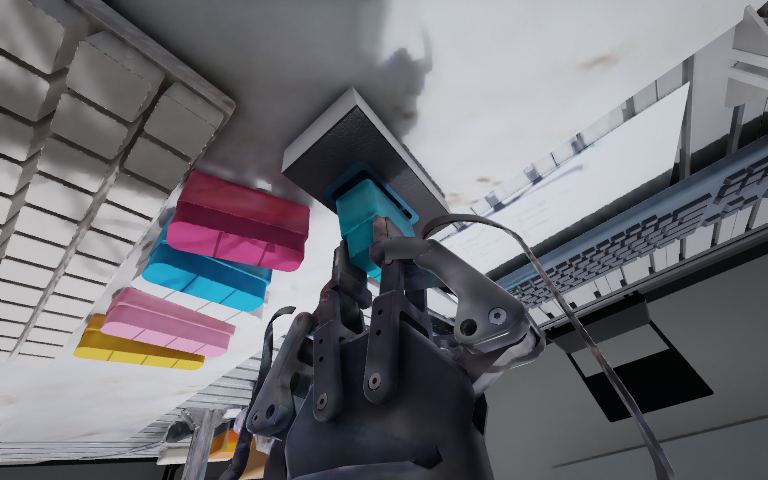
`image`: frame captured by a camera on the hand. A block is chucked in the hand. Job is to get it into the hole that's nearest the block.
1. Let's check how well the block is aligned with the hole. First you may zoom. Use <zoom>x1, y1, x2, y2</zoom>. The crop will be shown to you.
<zoom>290, 140, 420, 270</zoom>
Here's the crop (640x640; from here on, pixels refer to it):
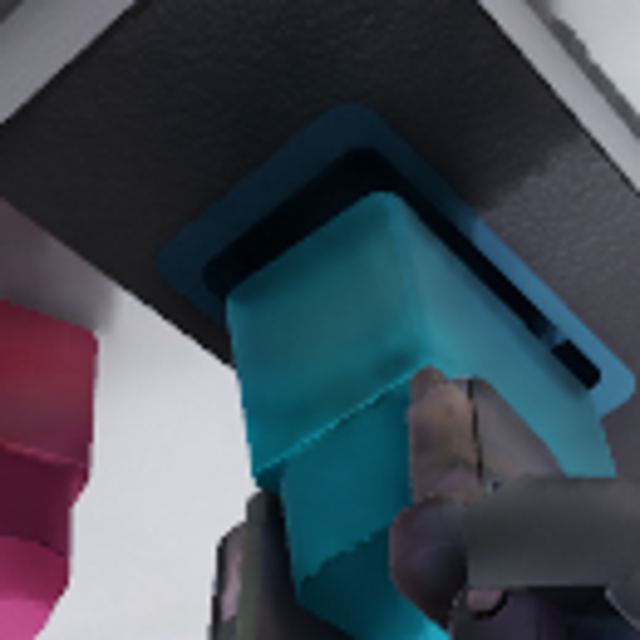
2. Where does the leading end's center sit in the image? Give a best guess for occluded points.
(421, 353)
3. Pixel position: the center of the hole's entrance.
(413, 330)
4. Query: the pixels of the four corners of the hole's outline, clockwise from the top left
(190, 275), (364, 136), (609, 378), (452, 483)
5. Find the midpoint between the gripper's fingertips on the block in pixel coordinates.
(390, 495)
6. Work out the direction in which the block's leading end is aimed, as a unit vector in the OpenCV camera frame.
[-0.19, -0.76, 0.62]
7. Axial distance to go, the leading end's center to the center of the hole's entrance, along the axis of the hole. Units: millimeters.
7.0 mm
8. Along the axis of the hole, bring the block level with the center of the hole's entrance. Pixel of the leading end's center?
(415, 327)
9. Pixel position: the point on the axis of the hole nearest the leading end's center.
(419, 357)
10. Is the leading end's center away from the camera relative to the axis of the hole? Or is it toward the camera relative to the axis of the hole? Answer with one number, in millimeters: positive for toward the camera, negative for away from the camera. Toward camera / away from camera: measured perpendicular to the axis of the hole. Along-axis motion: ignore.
+0.6
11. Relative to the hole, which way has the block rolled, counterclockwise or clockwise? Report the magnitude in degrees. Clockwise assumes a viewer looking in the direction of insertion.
3° clockwise
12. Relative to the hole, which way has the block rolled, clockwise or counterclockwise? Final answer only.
Clockwise
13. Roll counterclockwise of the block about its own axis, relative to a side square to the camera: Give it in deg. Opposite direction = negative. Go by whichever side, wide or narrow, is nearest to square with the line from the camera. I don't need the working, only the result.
+26
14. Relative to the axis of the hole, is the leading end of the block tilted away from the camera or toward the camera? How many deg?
4° toward
